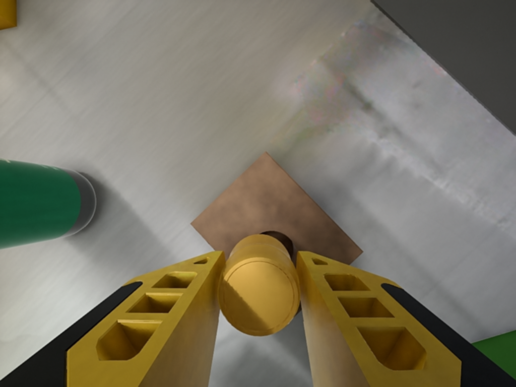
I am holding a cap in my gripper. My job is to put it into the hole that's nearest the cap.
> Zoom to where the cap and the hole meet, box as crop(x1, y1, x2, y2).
crop(180, 180, 320, 320)
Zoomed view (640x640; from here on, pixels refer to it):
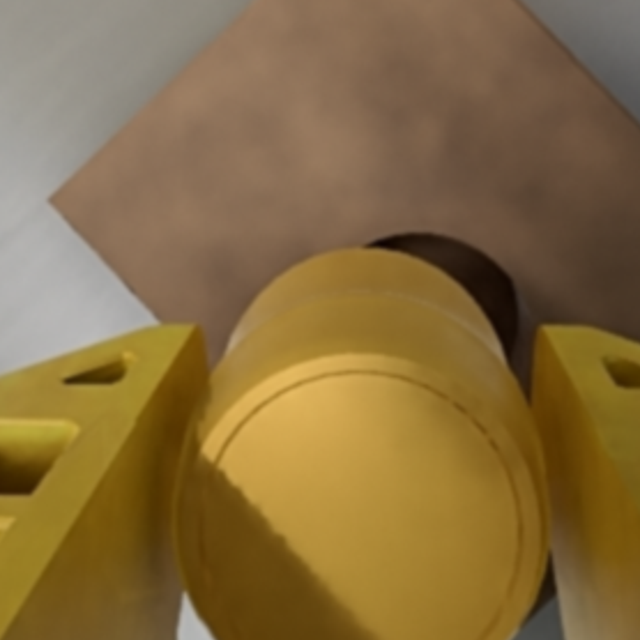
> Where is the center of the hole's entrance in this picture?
[419, 349]
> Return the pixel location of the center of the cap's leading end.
[364, 388]
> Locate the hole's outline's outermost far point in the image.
[419, 466]
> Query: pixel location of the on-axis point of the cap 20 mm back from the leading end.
[362, 460]
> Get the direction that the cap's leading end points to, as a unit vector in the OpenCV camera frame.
[0.02, 0.01, 1.00]
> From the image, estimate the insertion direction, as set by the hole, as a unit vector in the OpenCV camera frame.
[0.04, 0.02, 1.00]
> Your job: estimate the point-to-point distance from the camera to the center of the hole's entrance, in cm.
15.2 cm
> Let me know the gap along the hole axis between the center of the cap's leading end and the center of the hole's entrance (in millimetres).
37.3
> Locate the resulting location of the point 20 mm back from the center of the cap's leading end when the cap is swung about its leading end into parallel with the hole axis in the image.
[357, 456]
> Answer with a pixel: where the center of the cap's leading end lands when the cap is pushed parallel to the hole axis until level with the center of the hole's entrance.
[372, 310]
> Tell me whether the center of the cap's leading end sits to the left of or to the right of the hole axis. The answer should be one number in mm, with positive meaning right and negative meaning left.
-7.5
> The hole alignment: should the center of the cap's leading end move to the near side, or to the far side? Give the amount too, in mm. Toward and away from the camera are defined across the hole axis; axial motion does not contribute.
6.1 mm to the far side
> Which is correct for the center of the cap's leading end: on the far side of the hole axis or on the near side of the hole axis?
near side
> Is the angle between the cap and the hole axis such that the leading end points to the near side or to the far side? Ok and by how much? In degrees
1 deg to the near side
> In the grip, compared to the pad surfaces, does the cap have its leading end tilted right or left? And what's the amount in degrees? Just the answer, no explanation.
1 deg left
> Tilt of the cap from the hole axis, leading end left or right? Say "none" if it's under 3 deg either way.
none
